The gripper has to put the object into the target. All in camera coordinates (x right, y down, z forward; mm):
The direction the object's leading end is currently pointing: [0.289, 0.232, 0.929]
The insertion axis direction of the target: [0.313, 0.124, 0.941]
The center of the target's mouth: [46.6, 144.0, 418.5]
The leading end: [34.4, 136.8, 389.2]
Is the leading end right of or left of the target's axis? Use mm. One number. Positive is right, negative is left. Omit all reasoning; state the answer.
-2.2
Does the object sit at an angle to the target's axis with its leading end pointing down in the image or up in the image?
Down
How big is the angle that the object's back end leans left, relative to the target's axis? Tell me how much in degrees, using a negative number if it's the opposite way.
-1.4
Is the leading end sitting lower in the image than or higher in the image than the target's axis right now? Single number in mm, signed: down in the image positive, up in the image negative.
-3.4
